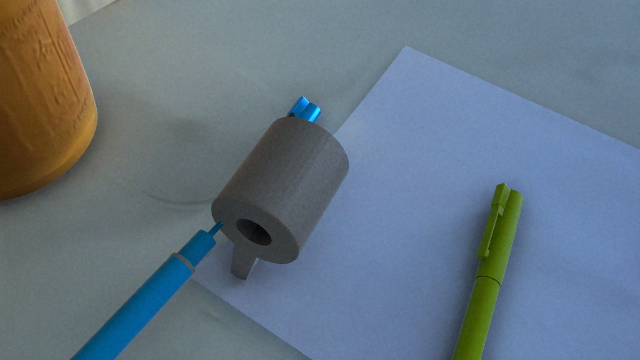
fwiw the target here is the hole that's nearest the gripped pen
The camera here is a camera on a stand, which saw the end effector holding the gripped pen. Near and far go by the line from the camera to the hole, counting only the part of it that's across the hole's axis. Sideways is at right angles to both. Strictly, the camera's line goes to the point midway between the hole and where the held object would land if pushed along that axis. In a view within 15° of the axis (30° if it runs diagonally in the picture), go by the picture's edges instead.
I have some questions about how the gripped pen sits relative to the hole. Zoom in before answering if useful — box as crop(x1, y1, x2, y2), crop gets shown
crop(120, 130, 310, 320)
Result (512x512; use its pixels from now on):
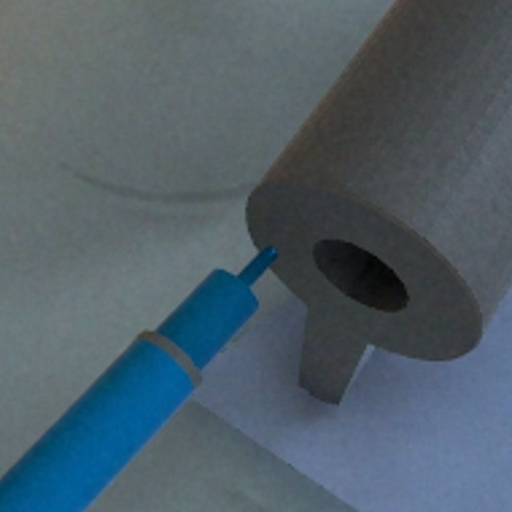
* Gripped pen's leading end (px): (274, 248)
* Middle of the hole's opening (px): (360, 276)
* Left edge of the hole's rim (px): (313, 244)
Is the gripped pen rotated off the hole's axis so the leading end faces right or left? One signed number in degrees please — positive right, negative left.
7
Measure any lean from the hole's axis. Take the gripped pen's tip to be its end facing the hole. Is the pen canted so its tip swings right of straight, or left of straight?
Right
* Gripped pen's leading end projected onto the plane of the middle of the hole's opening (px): (284, 234)
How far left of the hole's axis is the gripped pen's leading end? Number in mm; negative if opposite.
12.8
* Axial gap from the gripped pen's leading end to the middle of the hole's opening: 2.9 mm
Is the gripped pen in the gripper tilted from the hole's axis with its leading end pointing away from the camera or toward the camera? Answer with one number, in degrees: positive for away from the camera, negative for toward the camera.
1
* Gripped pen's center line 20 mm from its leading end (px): (186, 342)
